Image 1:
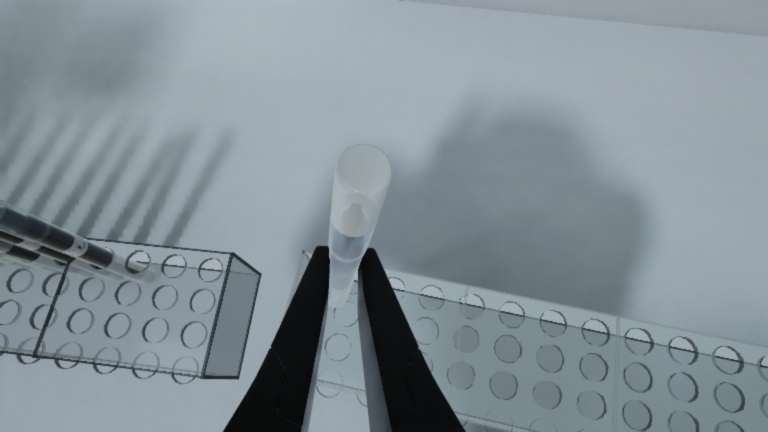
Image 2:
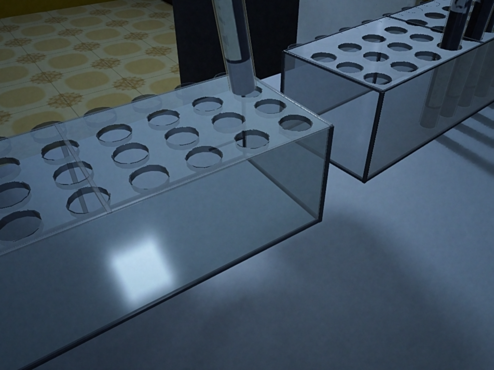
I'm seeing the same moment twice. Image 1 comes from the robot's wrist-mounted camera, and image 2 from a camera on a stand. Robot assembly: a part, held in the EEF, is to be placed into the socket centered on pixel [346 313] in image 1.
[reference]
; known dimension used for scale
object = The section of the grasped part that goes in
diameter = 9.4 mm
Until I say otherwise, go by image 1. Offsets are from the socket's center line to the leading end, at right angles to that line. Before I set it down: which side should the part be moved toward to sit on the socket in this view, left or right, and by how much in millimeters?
Right, 2.7 millimeters
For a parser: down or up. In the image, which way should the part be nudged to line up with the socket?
down
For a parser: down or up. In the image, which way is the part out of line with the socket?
up
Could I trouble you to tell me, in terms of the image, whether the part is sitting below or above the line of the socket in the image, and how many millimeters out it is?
Above, 5.2 mm
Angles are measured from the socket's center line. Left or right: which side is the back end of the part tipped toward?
Right
